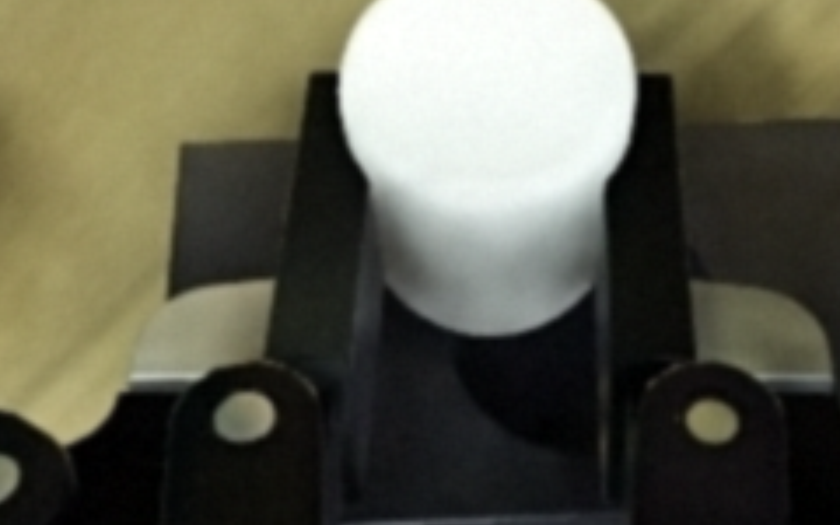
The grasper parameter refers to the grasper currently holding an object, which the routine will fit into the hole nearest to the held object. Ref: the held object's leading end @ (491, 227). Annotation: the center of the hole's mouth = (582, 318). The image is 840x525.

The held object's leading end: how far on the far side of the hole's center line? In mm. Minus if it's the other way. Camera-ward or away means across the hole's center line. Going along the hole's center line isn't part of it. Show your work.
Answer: Leading end at (491, 227), hole at (582, 318)
Gap along the axis ≈ 4.3 mm
Pushed straight in, it lands at (492, 245)
Its miss has a component of 71.7 px to the far side
Scale that way ≈ 8.36 px/mm
Offset = 71.7 / 8.36 = 8.6 mm
Answer: 8.6

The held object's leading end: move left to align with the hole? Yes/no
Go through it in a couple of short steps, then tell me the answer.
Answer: Leading end at (491, 227), hole at (582, 318)
Gap along the axis ≈ 4.3 mm
Pushed straight in, it lands at (492, 245)
Its miss has a component of 91.4 px left
Scale that way ≈ 9.11 px/mm
Offset = 91.4 / 9.11 = 10.0 mm
Answer: no

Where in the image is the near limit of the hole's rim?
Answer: (583, 454)

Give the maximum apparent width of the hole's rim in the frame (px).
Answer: 278 px

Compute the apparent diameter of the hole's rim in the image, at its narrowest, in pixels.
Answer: 256 px

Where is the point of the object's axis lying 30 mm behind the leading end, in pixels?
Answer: (487, 81)

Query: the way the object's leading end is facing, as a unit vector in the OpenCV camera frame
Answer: [-0.02, 0.57, 0.82]

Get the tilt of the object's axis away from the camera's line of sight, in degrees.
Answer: 27°
